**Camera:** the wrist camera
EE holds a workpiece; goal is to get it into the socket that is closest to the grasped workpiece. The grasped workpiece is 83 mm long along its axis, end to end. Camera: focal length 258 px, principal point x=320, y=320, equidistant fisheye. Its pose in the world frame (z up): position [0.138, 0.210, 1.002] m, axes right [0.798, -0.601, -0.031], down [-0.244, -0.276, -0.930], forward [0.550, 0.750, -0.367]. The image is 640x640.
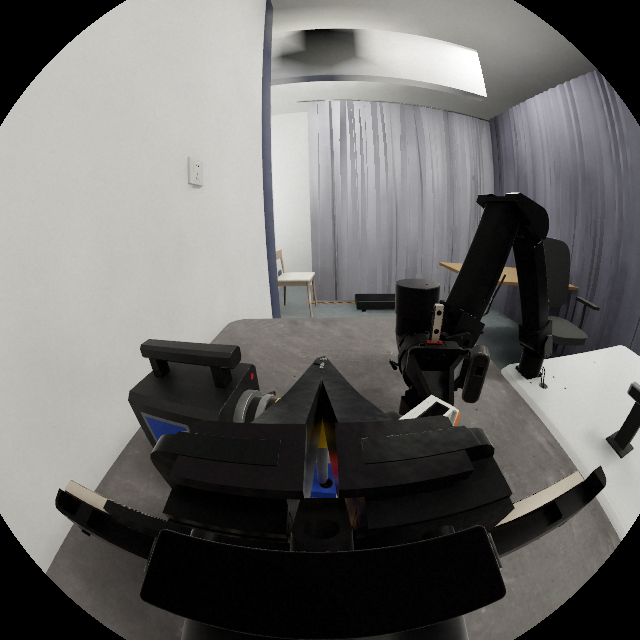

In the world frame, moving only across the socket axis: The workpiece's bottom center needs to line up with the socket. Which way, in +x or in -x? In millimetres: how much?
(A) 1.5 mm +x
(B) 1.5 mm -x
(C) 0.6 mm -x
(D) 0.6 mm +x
A
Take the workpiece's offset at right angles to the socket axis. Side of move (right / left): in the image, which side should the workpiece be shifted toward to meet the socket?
Right
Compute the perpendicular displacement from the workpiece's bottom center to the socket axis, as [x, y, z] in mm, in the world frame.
[1.5, -2.0, 0.0]
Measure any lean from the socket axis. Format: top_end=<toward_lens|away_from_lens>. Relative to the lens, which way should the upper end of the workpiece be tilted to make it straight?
top_end=away_from_lens
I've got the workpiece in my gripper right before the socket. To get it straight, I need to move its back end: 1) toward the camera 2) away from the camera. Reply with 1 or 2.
2
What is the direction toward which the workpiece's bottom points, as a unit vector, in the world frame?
[0.03, 0.06, -1.00]
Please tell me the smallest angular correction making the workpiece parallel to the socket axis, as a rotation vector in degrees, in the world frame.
[-4, 2, 0]
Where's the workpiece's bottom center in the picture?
x=322, y=481
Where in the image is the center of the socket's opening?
x=326, y=483
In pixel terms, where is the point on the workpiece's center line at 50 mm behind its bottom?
x=321, y=439
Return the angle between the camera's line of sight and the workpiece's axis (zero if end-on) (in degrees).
29 degrees
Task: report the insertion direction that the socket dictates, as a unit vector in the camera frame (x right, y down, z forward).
[0.03, 0.93, 0.37]
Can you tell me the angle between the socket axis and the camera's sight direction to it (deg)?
32 degrees
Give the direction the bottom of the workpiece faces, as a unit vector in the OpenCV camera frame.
[0.02, 0.90, 0.43]
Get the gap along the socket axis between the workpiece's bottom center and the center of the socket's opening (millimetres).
1.0 mm
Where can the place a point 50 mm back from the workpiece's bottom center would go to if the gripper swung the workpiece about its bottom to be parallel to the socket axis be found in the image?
x=320, y=434
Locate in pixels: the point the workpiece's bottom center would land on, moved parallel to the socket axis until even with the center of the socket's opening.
x=322, y=482
